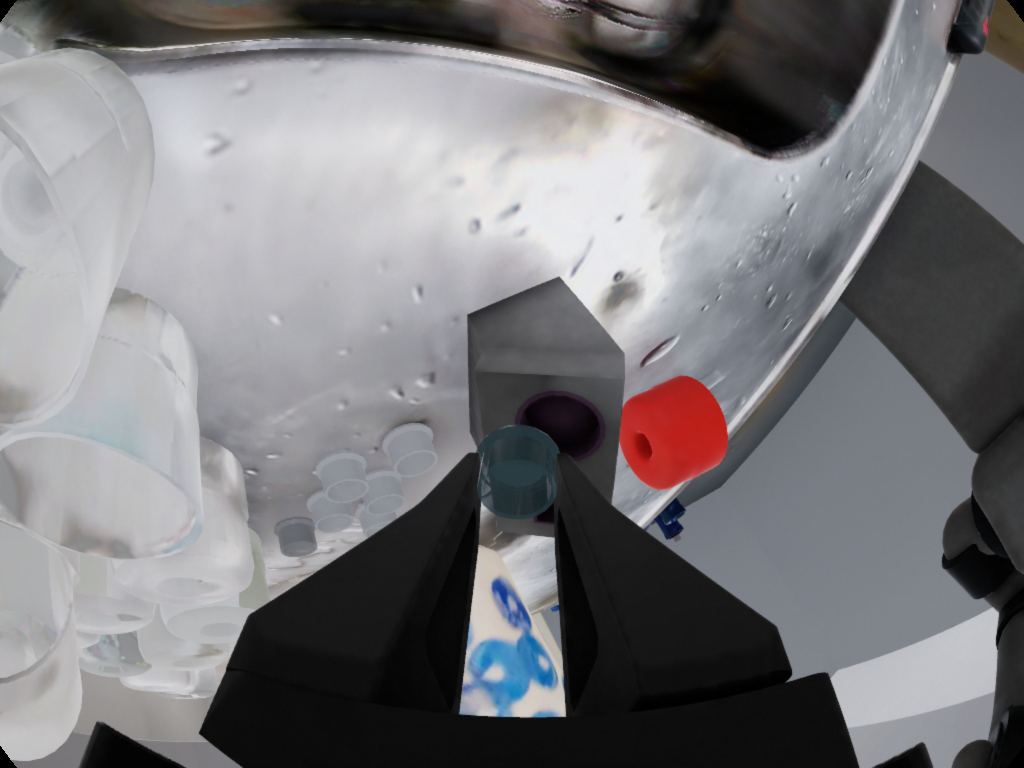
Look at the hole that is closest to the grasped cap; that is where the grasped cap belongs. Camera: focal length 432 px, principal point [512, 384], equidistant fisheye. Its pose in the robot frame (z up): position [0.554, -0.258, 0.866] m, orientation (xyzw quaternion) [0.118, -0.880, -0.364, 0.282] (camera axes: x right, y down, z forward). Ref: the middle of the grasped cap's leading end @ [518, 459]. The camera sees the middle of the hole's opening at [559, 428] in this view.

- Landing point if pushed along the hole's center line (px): [529, 420]
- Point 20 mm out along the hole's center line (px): [550, 476]
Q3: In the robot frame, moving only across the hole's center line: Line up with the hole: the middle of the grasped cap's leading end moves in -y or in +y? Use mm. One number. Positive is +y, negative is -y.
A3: -2.2
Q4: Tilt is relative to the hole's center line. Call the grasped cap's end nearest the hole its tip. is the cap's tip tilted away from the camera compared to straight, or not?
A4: yes
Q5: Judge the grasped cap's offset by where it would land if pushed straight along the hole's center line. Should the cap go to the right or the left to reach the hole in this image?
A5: The right
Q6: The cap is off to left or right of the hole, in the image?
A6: Left
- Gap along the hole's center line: 17.3 mm
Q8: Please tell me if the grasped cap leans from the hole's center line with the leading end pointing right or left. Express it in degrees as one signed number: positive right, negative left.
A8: -9
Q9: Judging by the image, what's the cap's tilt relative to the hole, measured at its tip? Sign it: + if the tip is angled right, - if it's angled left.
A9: -9°
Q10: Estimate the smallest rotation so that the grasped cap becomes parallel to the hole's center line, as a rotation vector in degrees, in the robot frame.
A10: [-8, 6, 7]
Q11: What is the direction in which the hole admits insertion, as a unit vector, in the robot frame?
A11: [-0.64, 0.00, -0.77]
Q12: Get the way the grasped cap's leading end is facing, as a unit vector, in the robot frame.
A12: [-0.55, 0.19, -0.82]
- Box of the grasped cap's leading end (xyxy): [475, 423, 560, 491]
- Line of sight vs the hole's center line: 39 degrees
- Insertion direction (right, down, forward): [0.21, -0.54, 0.82]
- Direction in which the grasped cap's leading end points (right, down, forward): [0.03, -0.45, 0.89]
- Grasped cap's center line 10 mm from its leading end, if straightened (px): [510, 486]
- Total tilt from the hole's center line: 12 degrees
